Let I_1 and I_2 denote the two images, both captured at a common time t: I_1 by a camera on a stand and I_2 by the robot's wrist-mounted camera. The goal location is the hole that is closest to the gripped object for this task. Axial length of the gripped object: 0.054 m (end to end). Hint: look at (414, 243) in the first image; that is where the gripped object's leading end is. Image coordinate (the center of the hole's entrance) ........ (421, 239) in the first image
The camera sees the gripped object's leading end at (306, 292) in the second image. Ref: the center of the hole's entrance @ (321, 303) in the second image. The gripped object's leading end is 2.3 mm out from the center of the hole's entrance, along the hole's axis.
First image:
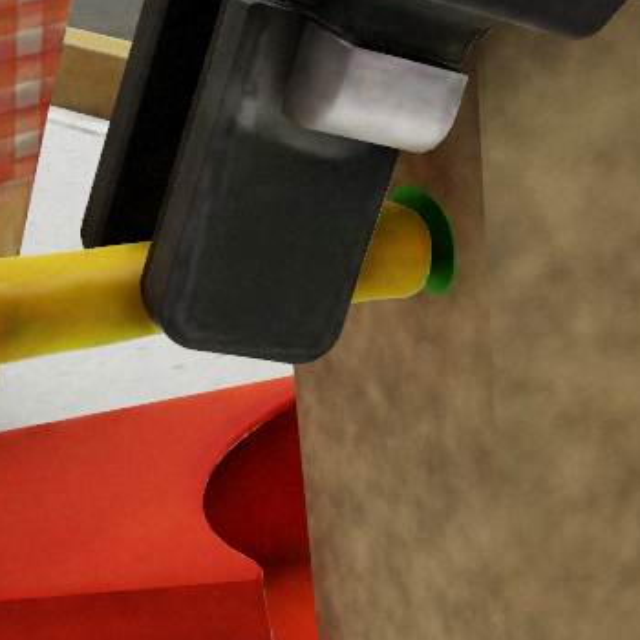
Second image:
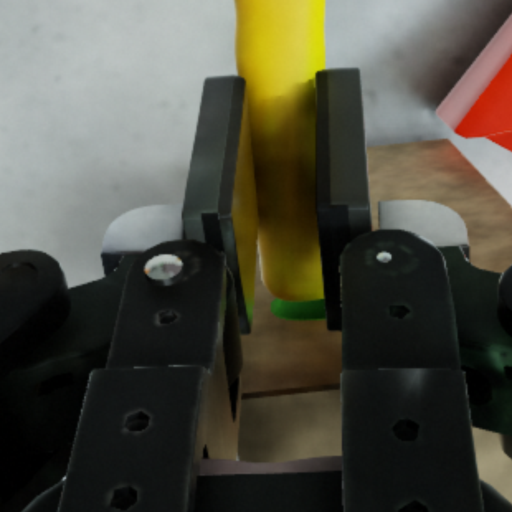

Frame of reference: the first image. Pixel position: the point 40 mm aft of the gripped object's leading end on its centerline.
(86, 293)
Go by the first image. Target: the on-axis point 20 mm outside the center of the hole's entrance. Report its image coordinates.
(270, 270)
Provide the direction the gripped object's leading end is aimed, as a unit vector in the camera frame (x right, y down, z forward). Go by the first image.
[0.80, -0.17, 0.58]
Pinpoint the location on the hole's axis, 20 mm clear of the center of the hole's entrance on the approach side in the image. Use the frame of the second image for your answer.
(310, 183)
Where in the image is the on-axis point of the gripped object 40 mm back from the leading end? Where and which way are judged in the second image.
(284, 48)
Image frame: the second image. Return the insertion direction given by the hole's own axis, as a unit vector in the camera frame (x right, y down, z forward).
[0.11, 0.98, 0.17]
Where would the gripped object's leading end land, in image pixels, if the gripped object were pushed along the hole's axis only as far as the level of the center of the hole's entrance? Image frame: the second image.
(307, 305)
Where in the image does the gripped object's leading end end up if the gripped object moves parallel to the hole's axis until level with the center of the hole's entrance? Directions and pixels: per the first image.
(431, 240)
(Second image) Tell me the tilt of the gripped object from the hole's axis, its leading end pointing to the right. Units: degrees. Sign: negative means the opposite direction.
0
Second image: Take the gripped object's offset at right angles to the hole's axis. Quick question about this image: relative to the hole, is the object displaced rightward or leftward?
It's displaced leftward.
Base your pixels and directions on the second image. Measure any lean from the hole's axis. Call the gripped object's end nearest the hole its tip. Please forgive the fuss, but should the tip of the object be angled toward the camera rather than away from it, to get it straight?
Yes
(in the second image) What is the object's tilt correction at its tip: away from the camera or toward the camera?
The tip needs 3° toward the camera.
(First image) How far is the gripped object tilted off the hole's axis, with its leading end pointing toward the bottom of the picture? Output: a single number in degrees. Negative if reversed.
3
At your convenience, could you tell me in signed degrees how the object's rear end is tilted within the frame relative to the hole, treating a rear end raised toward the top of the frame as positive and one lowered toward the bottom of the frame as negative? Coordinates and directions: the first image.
+3°
